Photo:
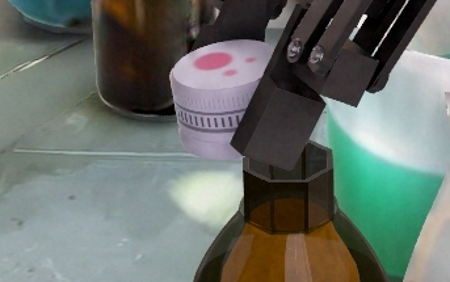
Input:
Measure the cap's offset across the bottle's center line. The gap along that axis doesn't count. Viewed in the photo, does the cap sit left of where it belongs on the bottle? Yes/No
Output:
Yes
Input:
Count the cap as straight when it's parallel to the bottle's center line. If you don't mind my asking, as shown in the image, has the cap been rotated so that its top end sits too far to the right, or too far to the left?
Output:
Its top end sits 7° too far to the left.
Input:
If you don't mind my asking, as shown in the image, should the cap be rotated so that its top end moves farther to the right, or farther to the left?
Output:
Its top end should move 7° farther to the right.
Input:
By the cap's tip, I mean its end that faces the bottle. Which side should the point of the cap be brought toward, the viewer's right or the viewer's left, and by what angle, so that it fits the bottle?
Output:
The viewer's left, 7°
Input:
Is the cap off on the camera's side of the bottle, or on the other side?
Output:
the other side
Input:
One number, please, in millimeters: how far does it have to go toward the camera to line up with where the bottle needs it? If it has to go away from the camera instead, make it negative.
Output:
+8.5 mm
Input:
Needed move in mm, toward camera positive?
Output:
8.5 mm
